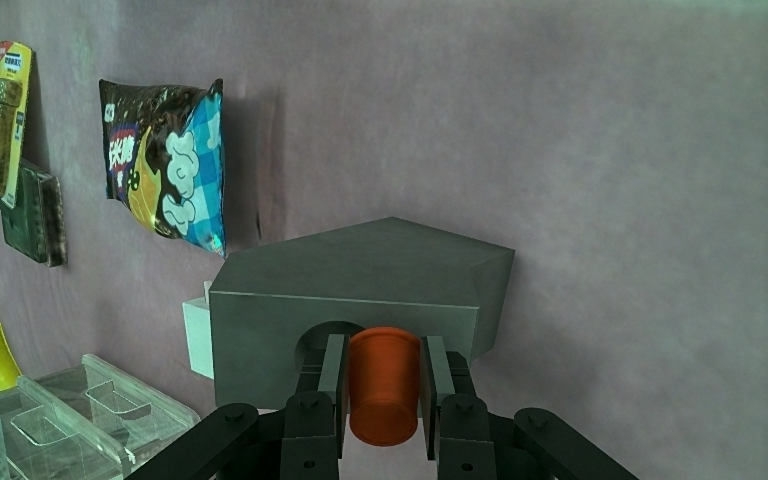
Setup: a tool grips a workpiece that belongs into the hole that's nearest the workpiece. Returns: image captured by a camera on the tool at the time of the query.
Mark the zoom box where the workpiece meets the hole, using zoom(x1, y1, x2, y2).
zoom(190, 130, 530, 470)
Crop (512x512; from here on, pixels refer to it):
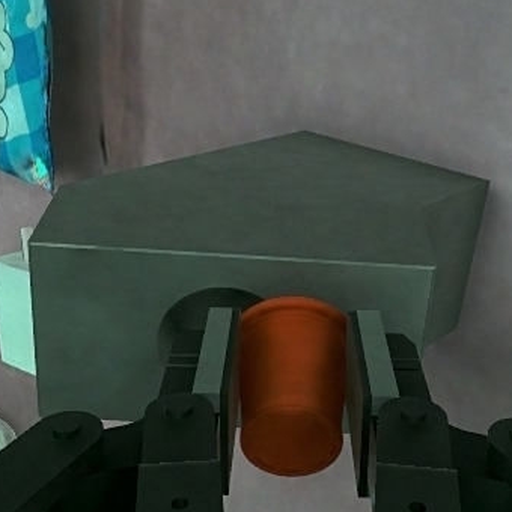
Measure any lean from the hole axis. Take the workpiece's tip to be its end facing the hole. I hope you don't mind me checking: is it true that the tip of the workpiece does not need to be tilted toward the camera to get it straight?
Yes
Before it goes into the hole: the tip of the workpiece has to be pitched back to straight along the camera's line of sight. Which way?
Away from the lens
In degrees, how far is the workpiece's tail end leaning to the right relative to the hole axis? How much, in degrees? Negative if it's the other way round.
0
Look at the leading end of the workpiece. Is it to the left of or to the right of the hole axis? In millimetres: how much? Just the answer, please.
Right, 16.4 mm
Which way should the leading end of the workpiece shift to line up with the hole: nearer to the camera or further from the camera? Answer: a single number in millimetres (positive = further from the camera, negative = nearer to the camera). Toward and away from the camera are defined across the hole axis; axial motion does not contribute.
6.2
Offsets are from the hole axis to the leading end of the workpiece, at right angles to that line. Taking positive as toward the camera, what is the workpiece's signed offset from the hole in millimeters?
+6.2 mm
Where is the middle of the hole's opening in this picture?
[224, 345]
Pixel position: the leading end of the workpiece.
[293, 345]
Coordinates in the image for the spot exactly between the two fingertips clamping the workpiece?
[293, 362]
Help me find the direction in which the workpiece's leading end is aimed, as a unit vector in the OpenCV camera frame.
[0.01, -0.54, 0.84]
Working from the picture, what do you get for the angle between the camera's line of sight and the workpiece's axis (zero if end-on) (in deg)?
44 degrees
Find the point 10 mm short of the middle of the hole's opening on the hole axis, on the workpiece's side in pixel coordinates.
[221, 370]
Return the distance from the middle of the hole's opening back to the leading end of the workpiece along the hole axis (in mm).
7.0 mm
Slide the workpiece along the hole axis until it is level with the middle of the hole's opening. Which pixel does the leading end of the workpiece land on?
[293, 328]
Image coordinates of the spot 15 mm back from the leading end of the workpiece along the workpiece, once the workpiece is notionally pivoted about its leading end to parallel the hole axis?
[293, 386]
